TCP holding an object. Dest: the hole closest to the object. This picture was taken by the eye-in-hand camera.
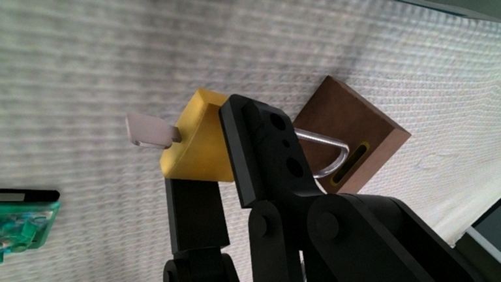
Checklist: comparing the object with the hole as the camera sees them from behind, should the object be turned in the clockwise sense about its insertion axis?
No
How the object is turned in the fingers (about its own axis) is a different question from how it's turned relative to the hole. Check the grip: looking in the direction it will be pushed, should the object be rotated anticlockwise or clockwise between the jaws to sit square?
It should be rotated clockwise between the jaws.
